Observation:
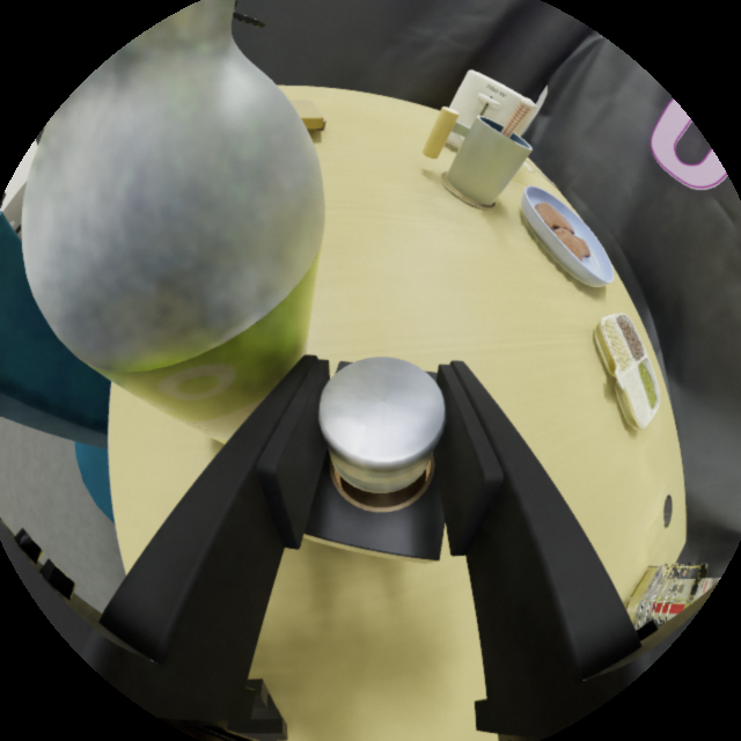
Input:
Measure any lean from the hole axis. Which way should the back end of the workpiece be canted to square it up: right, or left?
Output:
It should be canted left.

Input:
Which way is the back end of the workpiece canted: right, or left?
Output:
It's canted right.

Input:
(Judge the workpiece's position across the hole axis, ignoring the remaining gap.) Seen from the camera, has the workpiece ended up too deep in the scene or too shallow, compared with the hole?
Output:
Too shallow

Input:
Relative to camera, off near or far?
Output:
Near

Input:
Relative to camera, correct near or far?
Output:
Far
